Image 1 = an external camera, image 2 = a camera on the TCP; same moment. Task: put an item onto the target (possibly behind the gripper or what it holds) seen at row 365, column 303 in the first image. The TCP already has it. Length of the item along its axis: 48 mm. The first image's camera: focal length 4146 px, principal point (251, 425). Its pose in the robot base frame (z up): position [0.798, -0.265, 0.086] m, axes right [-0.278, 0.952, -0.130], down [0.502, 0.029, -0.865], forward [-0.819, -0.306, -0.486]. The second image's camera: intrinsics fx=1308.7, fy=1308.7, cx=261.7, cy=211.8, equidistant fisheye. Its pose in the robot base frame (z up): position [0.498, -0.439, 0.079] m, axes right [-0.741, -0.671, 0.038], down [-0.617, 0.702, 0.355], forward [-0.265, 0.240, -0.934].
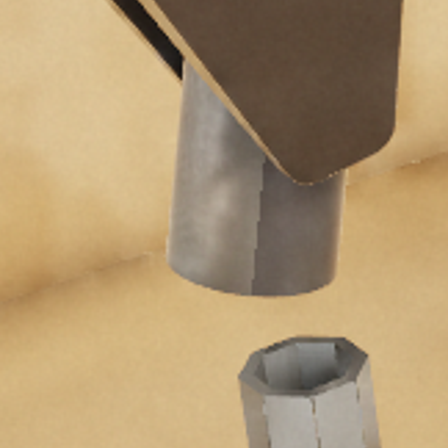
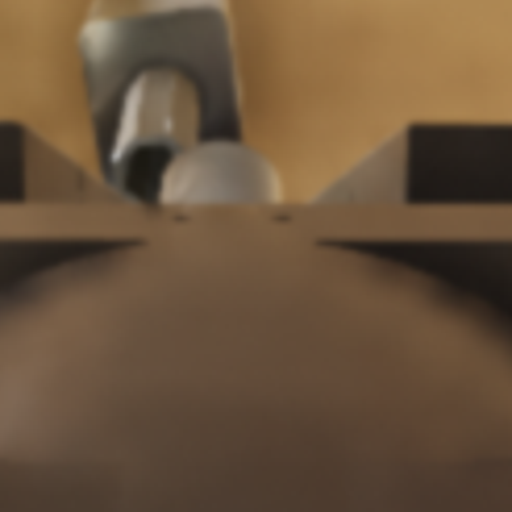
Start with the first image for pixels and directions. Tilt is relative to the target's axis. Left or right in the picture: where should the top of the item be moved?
Left
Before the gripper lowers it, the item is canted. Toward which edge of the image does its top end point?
Right
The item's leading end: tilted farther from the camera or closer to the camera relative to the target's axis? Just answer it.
Closer
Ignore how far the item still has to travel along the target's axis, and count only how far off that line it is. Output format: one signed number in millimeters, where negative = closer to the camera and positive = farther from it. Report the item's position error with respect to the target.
9
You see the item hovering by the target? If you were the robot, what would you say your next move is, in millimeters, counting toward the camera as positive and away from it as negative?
+9 mm
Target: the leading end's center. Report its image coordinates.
(251, 263)
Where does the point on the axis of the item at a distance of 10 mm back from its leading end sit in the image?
(260, 169)
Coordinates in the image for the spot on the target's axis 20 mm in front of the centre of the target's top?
(277, 183)
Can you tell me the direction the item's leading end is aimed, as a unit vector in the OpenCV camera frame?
[-0.09, 0.91, 0.41]
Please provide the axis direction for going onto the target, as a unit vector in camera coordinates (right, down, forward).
[0.13, 0.86, 0.49]
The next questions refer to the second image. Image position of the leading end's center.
(221, 191)
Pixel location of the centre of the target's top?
(154, 174)
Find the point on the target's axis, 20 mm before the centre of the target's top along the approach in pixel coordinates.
(148, 222)
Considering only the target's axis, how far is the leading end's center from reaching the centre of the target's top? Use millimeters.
7 mm
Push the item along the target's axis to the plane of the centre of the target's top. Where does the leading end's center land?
(220, 174)
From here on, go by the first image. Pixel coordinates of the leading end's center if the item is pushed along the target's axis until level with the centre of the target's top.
(261, 327)
